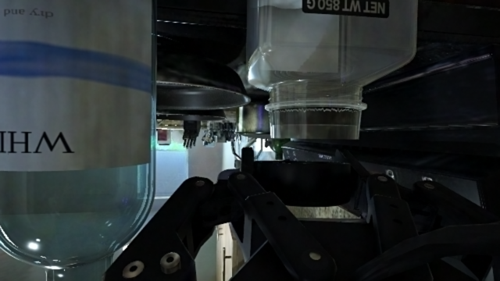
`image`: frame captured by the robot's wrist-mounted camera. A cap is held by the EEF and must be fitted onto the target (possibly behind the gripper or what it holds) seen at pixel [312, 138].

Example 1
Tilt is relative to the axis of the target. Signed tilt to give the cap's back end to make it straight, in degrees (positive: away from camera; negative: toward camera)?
+4°
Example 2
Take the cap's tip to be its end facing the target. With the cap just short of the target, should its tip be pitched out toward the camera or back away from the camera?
Out toward the camera
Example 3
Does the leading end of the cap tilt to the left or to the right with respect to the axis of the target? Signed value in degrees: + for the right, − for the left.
-1
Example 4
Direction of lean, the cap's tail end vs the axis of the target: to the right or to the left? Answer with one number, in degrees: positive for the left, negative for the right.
-1
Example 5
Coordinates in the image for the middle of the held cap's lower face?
(299, 161)
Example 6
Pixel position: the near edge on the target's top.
(314, 138)
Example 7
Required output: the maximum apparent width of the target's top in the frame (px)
88
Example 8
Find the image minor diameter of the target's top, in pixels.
1
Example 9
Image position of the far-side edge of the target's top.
(311, 138)
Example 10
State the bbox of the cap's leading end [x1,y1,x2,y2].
[252, 160, 350, 164]
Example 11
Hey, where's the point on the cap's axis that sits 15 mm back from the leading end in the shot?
(299, 188)
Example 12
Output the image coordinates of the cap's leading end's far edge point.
(300, 160)
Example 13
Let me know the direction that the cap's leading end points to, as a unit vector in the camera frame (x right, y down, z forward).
[0.02, -1.00, 0.05]
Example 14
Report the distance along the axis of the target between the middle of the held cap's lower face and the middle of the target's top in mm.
13.8 mm
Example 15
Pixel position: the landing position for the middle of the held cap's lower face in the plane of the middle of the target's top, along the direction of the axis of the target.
(300, 138)
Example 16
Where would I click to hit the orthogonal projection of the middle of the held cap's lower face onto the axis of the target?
(312, 162)
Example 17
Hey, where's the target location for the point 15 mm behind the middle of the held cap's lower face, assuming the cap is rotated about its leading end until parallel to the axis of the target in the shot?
(299, 187)
